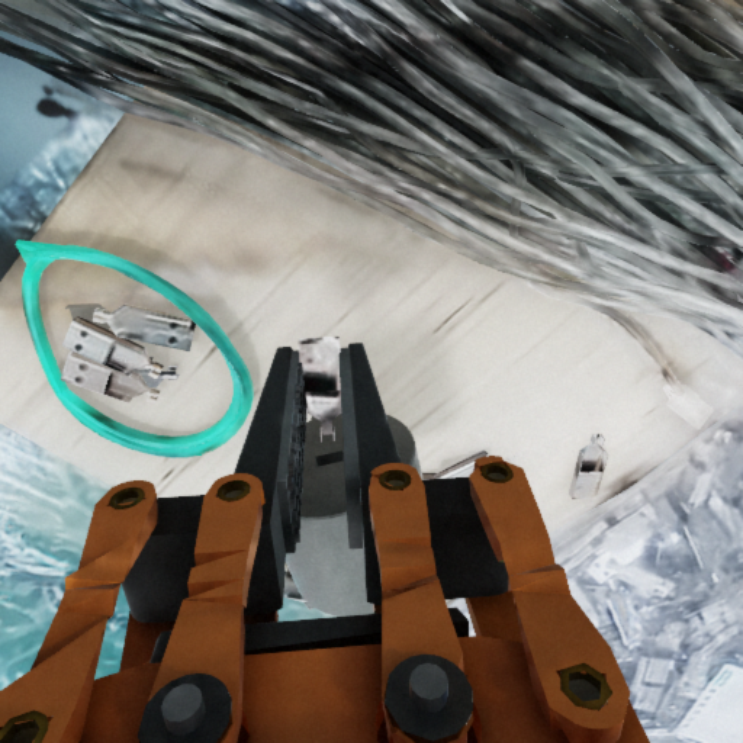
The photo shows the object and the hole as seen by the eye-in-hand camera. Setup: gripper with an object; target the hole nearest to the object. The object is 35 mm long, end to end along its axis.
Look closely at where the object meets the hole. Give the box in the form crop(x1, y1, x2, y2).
crop(170, 290, 390, 510)
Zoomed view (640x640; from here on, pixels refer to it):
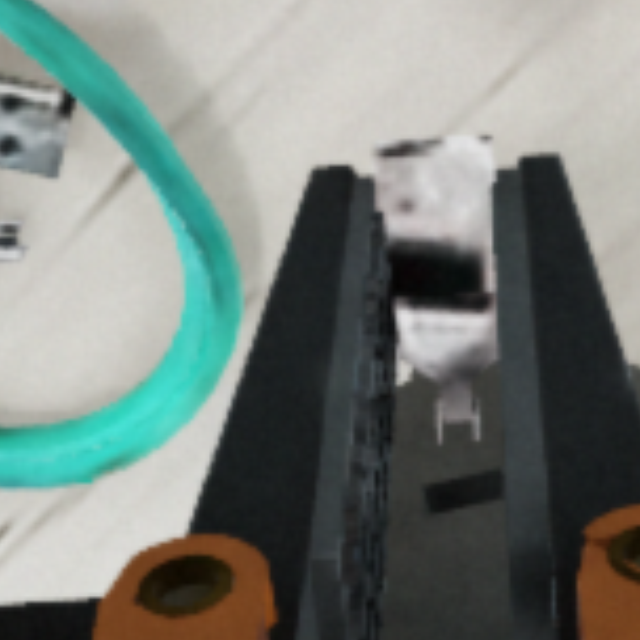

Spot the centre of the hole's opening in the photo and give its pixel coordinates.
[476, 489]

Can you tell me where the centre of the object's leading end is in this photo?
[458, 430]

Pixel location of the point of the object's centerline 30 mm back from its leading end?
[436, 191]

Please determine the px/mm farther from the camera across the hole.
5.2

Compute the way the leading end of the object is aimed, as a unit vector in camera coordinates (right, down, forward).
[0.04, 0.87, 0.49]

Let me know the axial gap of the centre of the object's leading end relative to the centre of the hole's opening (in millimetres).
10 mm

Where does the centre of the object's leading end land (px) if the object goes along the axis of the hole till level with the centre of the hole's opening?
[480, 499]

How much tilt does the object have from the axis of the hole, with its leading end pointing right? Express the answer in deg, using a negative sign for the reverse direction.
-10

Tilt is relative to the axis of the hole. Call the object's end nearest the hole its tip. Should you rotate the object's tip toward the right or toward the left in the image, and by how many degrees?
Toward the right, 10°

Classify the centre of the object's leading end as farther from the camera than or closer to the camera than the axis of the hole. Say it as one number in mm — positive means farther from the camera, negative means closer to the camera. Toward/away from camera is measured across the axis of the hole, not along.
-2

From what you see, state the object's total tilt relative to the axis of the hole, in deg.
11°
